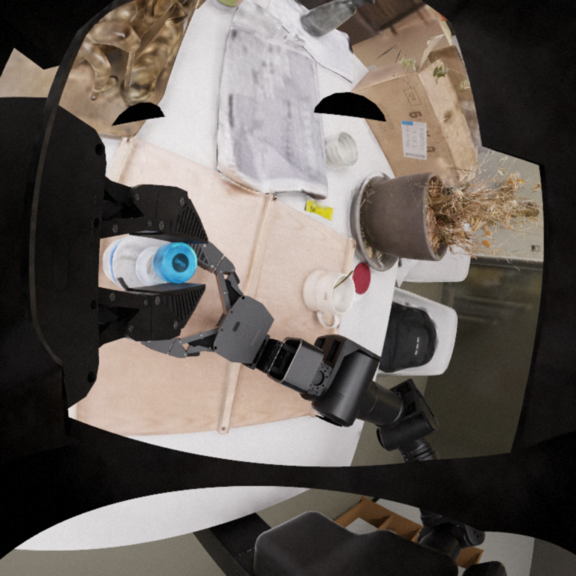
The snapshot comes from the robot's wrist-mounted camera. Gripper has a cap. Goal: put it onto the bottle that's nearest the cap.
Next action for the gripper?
Swing the cap's rear end 6° toward the viewer, pivoting on its leading end. Move the cap 5.3 mm toward the bottom of the picture and 7.4 mm toward the viewer. Then slide it straight on.
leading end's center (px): [171, 262]
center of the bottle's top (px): [160, 267]
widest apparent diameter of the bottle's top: 32 px
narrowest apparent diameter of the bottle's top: 30 px
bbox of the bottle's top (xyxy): [144, 251, 174, 283]
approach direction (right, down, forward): [-0.67, -0.11, 0.73]
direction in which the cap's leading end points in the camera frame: [-0.74, -0.10, 0.66]
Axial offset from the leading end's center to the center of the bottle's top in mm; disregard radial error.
Can't tell exactly from this far: roughly 0 to 13 mm. A closer look would settle it.
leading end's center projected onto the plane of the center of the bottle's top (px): [169, 262]
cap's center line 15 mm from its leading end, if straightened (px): [177, 262]
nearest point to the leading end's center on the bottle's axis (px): [161, 267]
